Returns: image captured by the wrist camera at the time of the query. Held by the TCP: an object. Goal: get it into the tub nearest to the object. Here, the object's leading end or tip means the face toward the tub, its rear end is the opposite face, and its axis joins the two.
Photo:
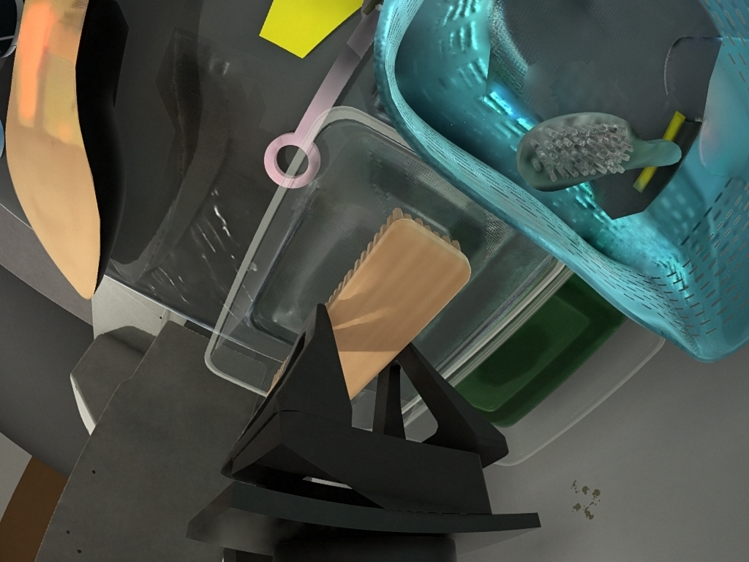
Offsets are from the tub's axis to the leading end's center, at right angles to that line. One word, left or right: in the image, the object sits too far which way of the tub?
left

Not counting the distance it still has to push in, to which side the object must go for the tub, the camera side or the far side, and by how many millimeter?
To the far side, 3.1 mm.

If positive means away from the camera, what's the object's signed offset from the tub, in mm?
-3.1 mm
